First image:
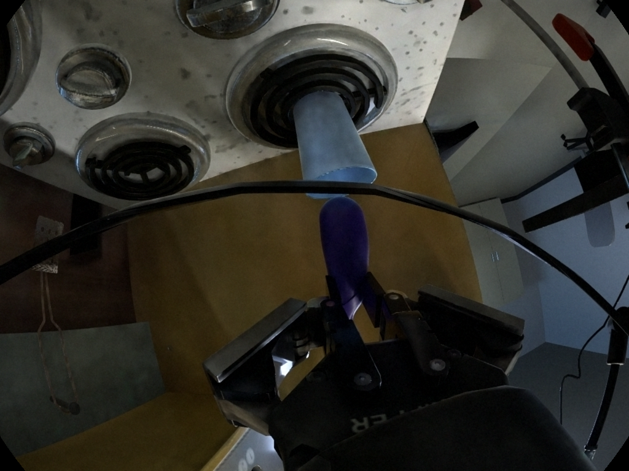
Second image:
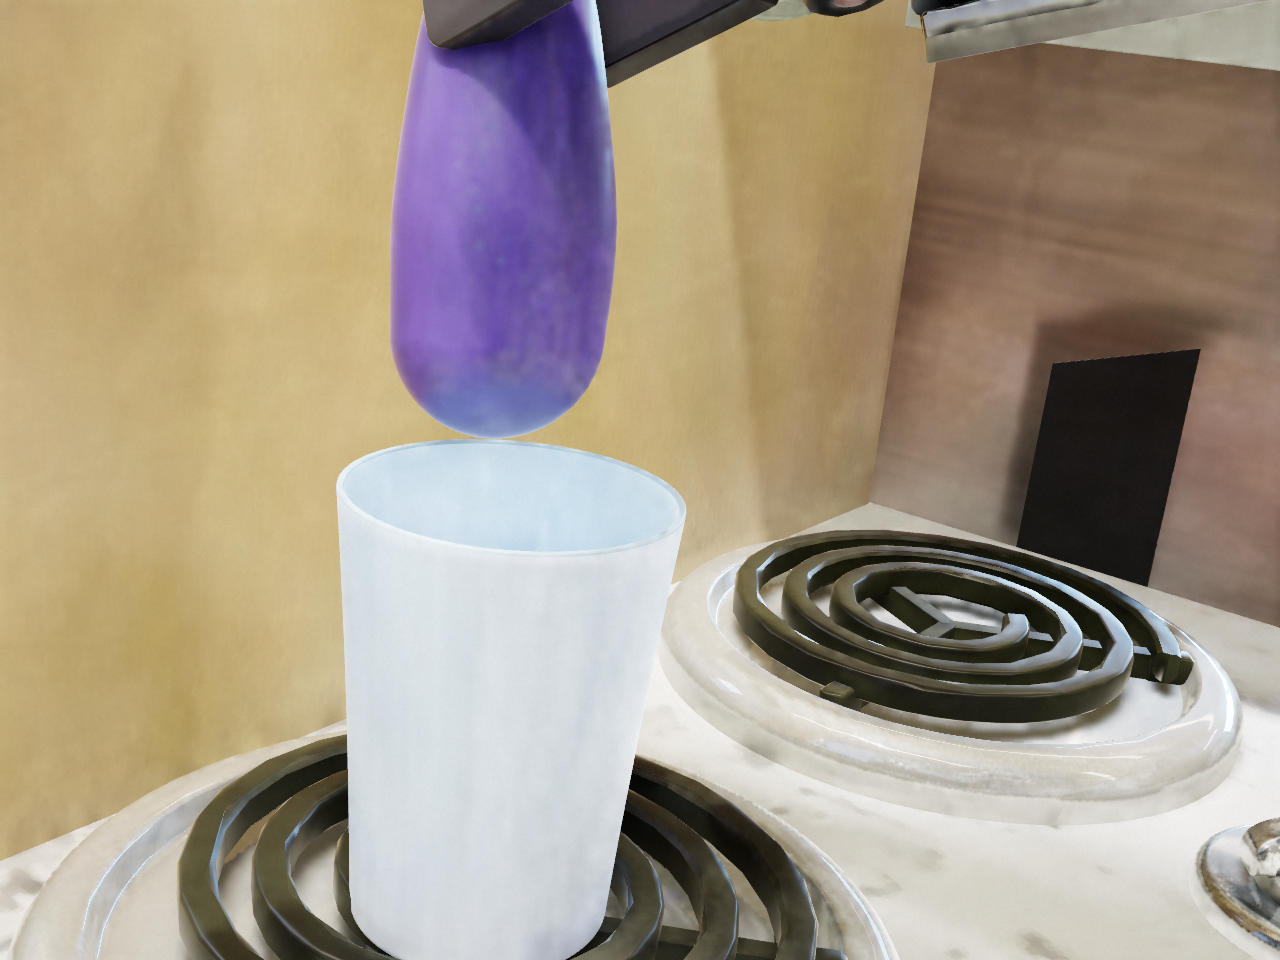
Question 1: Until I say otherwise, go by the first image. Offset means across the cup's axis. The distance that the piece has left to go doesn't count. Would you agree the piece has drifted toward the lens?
No
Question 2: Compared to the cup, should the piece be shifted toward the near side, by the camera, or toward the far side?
Toward the near side, 7.6 mm.
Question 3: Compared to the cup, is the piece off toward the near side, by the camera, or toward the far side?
Toward the far side, 7.6 mm.
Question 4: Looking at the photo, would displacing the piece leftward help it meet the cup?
No
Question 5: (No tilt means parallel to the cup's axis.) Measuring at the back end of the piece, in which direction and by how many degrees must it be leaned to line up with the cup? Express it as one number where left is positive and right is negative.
-7°
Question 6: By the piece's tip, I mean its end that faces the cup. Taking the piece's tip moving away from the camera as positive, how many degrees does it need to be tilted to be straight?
9°
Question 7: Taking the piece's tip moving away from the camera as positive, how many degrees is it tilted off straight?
-9°
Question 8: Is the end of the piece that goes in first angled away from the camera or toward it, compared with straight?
toward
